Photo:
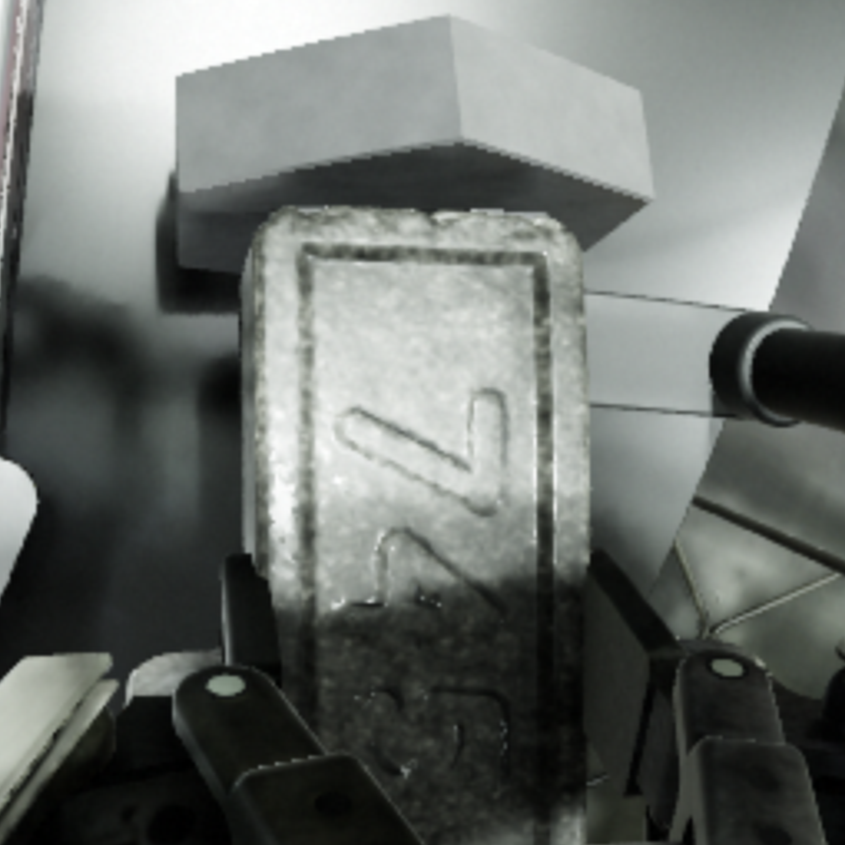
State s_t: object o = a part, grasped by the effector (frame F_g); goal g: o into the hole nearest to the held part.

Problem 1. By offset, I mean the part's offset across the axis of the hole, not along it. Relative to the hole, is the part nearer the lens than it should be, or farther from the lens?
Nearer
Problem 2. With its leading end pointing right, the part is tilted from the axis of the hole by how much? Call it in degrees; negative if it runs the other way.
1
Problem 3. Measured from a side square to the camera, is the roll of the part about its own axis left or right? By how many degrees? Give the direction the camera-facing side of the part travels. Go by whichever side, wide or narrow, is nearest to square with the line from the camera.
Right, 12°
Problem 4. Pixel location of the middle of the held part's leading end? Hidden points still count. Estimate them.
(401, 225)
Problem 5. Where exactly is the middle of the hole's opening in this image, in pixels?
(400, 232)
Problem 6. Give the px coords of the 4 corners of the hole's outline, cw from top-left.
(268, 208), (556, 213), (511, 255), (257, 253)
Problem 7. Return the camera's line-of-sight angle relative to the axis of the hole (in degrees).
74°
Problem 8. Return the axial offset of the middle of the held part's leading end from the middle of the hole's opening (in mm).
8.3 mm
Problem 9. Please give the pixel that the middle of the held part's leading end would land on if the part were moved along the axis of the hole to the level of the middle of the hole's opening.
(397, 177)
